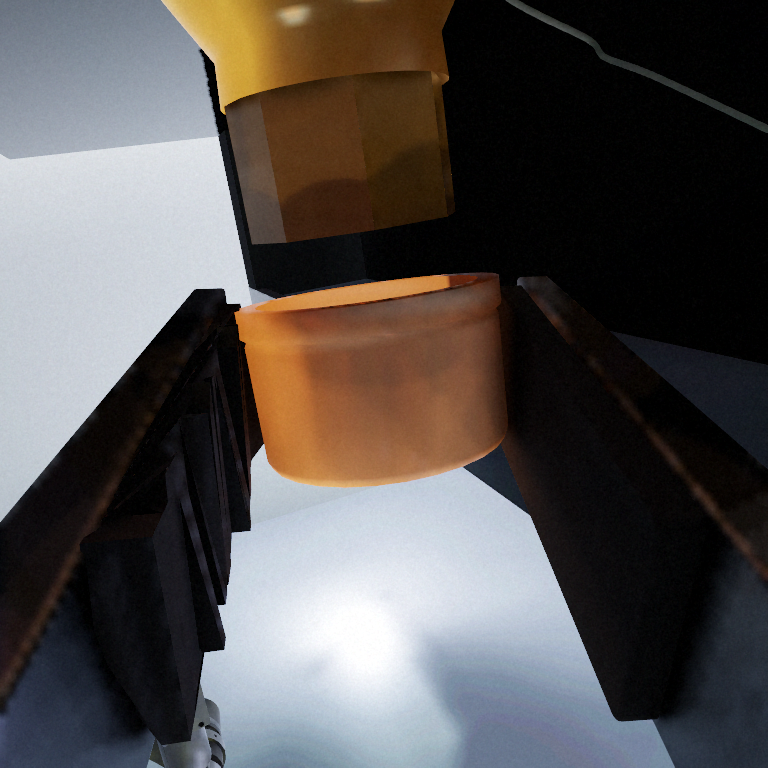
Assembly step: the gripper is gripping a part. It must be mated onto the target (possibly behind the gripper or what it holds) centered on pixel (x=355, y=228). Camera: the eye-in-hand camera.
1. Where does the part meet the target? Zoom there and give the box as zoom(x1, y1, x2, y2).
zoom(170, 100, 630, 560)
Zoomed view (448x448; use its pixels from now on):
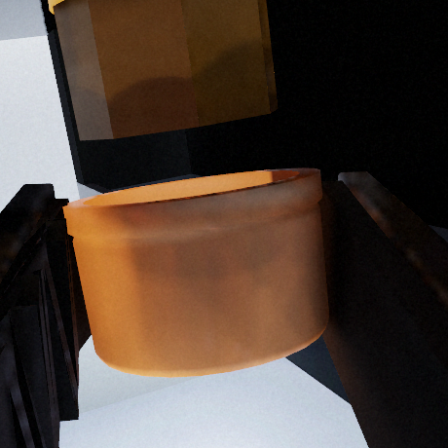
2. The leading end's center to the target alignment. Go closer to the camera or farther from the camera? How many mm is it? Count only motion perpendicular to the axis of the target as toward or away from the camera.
Can't tell exactly from this view: probably between 2.0 mm closer and 8.0 mm farther. A closer look or another angle would help.
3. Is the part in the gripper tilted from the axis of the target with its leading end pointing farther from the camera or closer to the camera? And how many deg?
Farther, 4°
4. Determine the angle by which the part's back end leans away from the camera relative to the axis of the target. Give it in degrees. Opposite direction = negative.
-4
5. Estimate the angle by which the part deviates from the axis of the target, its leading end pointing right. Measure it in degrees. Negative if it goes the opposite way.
0
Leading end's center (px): (191, 186)
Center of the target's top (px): (180, 125)
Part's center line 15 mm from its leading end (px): (207, 304)
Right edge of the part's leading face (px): (317, 168)
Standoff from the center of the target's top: 7.0 mm
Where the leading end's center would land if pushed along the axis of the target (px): (182, 127)
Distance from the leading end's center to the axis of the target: 6.0 mm
